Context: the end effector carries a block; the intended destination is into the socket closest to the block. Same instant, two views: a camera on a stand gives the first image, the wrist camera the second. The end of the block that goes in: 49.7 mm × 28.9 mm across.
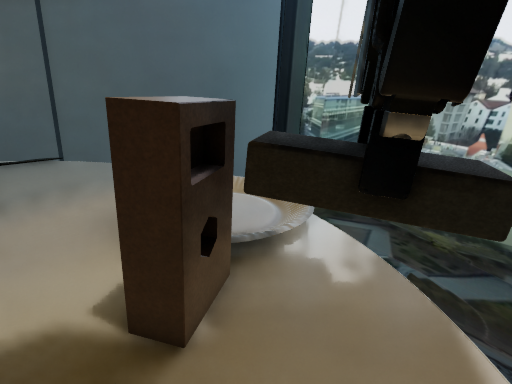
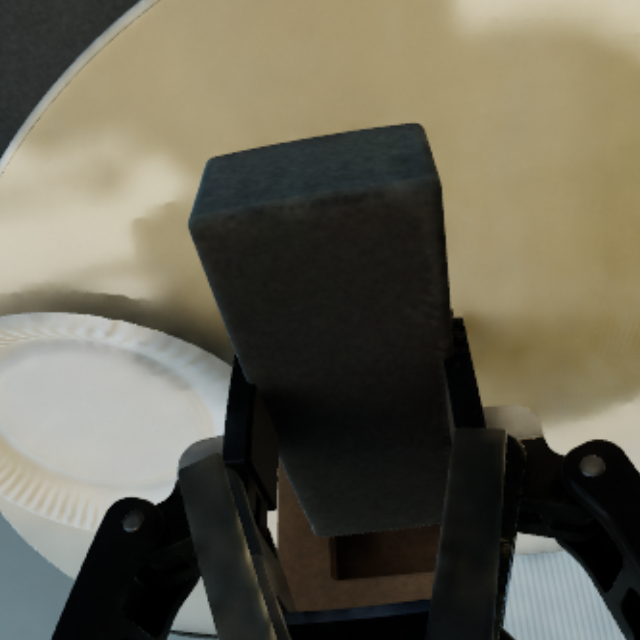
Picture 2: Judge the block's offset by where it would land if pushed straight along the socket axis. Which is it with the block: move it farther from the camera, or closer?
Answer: Move it closer to the camera, 2 mm.
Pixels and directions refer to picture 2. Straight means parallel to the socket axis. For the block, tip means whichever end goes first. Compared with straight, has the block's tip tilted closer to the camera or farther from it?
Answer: Closer to the camera.
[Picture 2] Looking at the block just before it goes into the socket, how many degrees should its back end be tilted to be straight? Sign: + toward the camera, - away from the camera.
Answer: +3°
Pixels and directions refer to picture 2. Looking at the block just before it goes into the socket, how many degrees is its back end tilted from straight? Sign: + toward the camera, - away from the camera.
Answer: -3°
